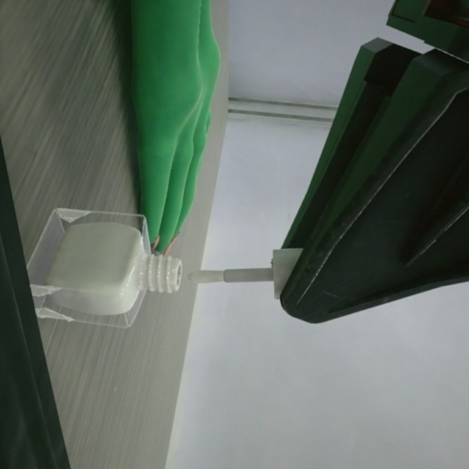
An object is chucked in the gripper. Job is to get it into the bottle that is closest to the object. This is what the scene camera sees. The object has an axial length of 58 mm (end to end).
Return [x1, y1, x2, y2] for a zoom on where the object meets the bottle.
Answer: [140, 200, 290, 350]
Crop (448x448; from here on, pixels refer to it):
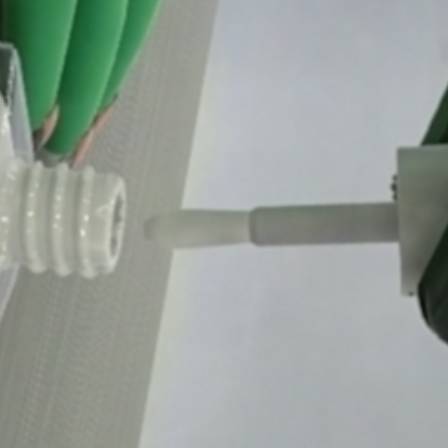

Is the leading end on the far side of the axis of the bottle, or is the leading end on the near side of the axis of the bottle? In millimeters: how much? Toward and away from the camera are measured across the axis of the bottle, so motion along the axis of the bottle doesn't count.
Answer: far side, 0.4 mm

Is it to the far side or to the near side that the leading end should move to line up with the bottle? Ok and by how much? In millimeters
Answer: near side, 0.4 mm

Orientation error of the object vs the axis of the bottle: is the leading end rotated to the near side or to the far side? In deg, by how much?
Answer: far side, 2°

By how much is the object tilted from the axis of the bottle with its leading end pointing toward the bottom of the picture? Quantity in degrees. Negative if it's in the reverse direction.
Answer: 8

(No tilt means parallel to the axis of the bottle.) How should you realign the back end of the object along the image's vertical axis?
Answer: Tilt it down

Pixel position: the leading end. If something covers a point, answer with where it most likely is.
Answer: (144, 230)

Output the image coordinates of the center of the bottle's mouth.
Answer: (117, 225)

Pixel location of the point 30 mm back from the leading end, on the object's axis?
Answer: (426, 221)

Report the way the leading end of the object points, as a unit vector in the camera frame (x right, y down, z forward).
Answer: [-1.00, 0.04, 0.07]

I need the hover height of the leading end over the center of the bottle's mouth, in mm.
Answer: 2.9 mm

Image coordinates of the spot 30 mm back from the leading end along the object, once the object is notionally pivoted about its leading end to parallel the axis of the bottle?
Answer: (425, 260)

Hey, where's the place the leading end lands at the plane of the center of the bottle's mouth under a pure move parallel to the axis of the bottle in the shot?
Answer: (117, 227)
